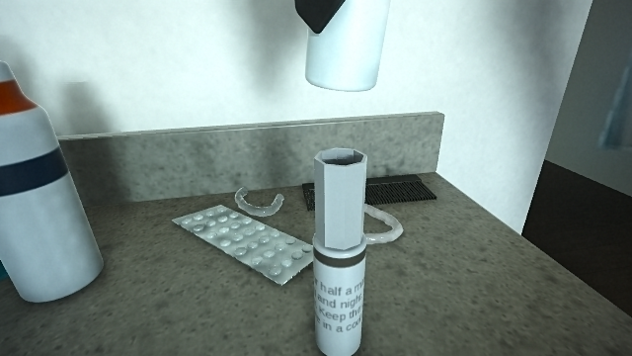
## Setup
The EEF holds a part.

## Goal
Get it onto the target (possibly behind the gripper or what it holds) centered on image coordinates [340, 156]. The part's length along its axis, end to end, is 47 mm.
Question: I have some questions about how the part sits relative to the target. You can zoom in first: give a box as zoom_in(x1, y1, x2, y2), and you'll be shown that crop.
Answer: zoom_in(210, 0, 500, 290)
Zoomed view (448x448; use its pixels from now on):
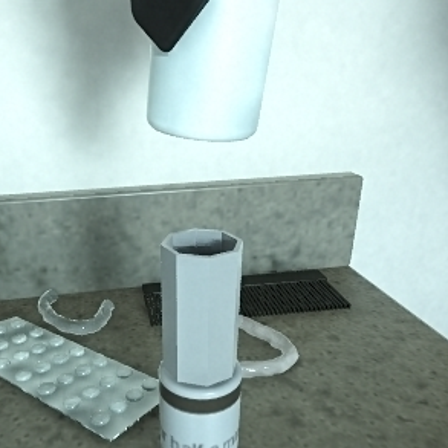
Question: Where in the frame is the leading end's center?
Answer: (200, 130)
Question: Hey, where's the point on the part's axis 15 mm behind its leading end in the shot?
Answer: (207, 70)
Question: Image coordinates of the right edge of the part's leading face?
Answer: (254, 135)
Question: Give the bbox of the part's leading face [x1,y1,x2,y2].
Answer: [146, 118, 254, 143]
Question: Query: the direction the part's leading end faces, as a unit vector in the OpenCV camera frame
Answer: [-0.08, 0.88, 0.47]
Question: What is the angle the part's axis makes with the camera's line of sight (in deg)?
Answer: 79
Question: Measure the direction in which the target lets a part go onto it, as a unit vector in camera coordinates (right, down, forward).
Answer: [0.02, 0.91, 0.42]
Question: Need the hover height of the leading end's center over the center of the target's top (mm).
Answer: 32.2
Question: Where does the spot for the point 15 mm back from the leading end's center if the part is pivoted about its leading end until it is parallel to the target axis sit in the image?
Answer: (201, 70)
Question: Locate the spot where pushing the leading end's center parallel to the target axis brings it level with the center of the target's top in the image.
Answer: (199, 241)
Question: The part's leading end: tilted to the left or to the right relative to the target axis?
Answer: Left
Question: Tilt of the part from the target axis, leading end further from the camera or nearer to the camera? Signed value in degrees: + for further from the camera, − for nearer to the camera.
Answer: +3
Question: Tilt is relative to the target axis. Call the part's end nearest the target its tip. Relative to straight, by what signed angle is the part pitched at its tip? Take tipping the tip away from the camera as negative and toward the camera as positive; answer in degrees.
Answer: -3°
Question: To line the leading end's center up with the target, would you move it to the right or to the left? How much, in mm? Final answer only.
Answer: 0.8 mm right
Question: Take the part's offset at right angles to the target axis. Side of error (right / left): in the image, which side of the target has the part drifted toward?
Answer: Left
